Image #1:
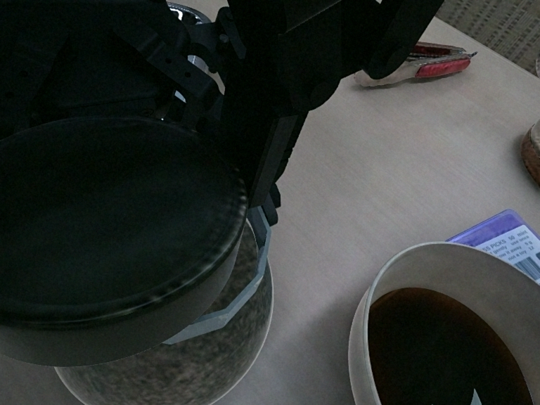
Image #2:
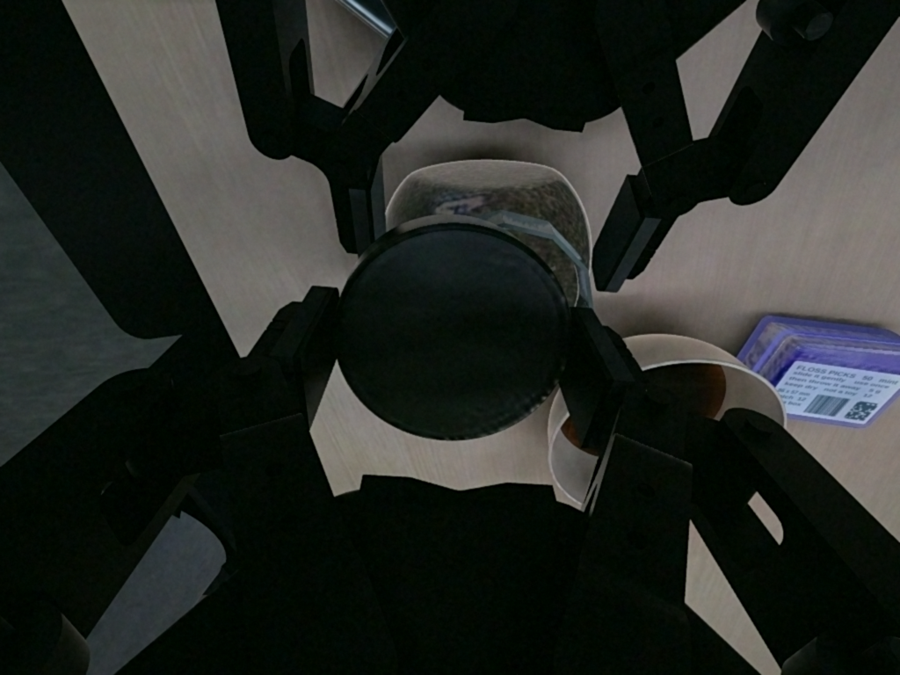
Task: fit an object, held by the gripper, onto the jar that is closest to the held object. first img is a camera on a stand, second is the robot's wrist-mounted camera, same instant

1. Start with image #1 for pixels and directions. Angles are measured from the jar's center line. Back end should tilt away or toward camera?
toward

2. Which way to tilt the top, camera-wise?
Toward the camera.

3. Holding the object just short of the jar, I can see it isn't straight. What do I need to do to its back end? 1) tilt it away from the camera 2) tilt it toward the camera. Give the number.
2

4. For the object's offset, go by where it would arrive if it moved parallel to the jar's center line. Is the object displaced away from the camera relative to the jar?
No

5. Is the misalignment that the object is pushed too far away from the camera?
No

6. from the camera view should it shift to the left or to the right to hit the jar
to the right

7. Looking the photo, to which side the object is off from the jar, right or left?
Left

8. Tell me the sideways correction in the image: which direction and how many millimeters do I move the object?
Right, 17 mm
